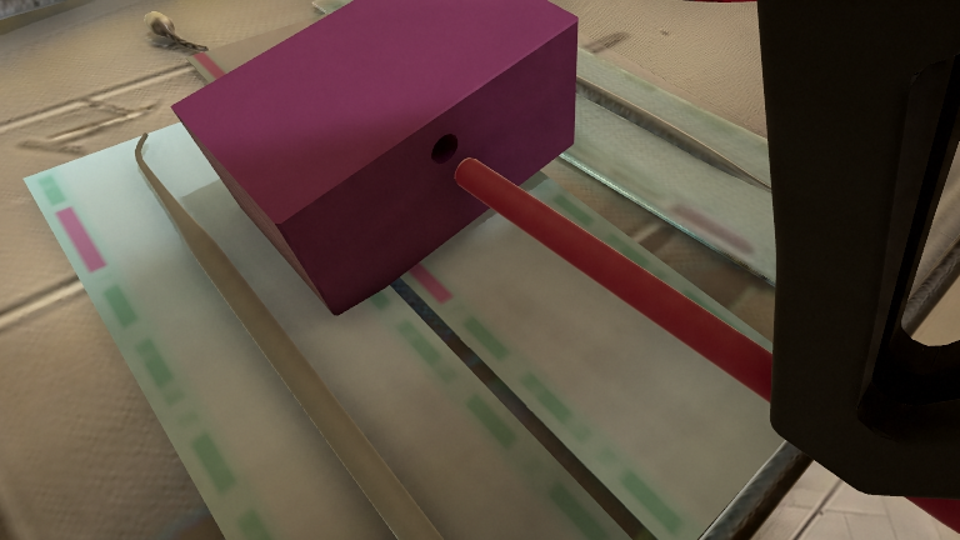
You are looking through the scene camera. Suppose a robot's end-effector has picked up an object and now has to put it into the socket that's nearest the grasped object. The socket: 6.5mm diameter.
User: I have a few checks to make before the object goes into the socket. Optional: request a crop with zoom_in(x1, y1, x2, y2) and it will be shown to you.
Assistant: zoom_in(360, 40, 600, 280)
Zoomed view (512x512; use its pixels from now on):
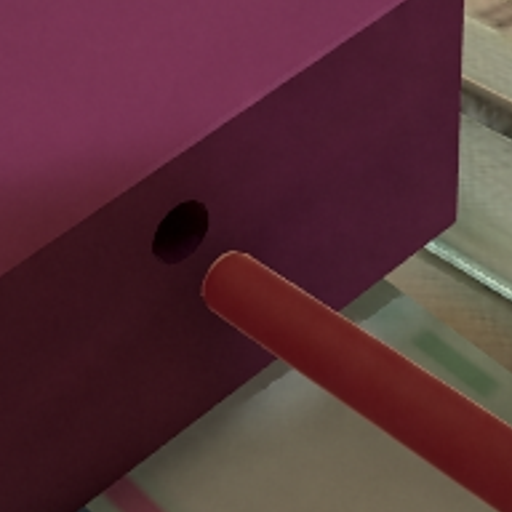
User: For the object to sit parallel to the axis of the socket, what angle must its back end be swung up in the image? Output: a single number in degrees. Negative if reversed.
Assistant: -4
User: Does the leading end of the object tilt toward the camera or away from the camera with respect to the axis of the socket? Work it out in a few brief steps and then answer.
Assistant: Leading end at (220,276)
20 mm back along its center line: (409,403)
If it were straight, that would be at (389,411)
The difference has a component of 13.2 px away from the camera
At about 5.59 px/mm, that's 13.2 / 5.59 = 2.4 mm
Its back end leans asin(2.4 / 20) = 7° that way, so its leading end points toward the camera
So: Toward
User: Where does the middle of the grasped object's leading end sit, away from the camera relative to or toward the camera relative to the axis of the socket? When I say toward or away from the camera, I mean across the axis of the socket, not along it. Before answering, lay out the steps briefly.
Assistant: Leading end at (220,276), socket at (181,233)
Gap along the axis ≈ 8.3 mm
Pushed straight in, it lands at (158,226)
Its miss has a component of 21.8 px toward the camera
Scale that way ≈ 7.17 px/mm
Offset = 21.8 / 7.17 = 3.0 mm
So: Toward
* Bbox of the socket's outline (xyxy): [152, 200, 209, 264]
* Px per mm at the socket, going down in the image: 11.4
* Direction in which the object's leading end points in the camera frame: [-0.75, -0.56, 0.37]
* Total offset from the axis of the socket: 3.1 mm
